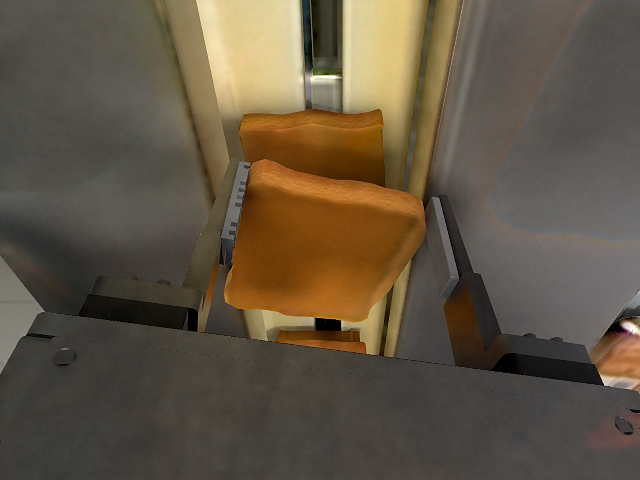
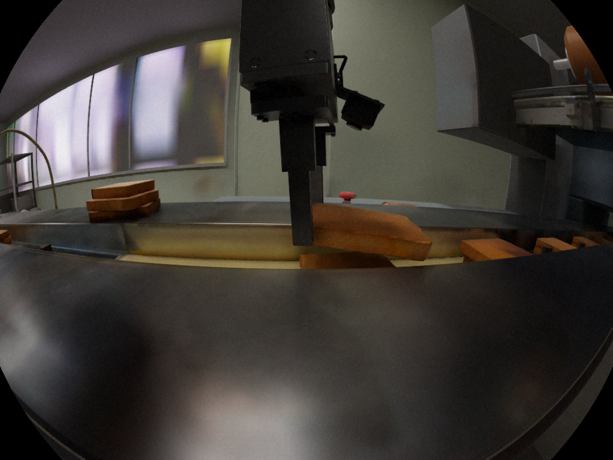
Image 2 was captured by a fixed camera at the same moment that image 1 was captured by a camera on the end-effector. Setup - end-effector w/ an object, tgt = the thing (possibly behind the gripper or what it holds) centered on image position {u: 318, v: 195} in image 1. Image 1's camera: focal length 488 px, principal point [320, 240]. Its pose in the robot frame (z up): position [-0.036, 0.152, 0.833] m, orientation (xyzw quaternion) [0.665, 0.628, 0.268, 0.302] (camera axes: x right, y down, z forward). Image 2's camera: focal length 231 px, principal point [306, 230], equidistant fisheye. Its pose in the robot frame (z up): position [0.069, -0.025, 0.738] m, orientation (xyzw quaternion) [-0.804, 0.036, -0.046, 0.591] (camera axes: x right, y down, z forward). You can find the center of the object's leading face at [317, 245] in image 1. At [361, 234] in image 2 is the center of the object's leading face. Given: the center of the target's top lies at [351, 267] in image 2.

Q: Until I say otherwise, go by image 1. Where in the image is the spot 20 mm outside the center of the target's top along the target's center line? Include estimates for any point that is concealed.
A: [317, 224]
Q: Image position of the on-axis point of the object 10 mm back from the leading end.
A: [315, 262]
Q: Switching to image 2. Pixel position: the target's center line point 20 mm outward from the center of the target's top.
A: [354, 244]
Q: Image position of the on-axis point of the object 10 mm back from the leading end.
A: [363, 222]
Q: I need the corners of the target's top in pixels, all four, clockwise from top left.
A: [298, 252], [380, 250], [415, 284], [306, 293]
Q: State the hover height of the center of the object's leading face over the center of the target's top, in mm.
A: 28.3
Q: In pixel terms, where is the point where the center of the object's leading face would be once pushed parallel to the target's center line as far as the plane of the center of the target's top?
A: [357, 267]
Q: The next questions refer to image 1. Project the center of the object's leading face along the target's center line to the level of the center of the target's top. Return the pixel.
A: [318, 202]
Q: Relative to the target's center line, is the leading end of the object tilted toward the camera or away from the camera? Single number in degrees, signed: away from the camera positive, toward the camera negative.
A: -3
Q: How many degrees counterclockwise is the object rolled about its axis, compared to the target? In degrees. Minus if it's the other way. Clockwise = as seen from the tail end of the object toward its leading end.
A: -18
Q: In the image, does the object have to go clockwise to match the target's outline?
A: No.
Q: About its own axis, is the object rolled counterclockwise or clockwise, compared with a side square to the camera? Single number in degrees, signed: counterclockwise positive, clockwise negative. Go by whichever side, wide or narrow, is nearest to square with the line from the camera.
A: -12
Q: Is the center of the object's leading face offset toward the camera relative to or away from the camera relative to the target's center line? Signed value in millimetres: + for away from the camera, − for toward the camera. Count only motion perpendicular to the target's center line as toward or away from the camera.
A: +4.9
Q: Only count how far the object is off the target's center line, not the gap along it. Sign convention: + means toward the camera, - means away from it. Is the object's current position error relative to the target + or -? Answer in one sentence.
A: The error is -.
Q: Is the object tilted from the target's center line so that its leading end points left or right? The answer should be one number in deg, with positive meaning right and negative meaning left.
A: +1
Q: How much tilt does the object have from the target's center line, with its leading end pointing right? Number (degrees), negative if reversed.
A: +1
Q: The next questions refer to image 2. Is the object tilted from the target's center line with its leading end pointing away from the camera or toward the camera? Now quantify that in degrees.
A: 0°
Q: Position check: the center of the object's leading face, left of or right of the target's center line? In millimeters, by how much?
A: 4.7 mm right
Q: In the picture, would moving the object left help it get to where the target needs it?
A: Yes
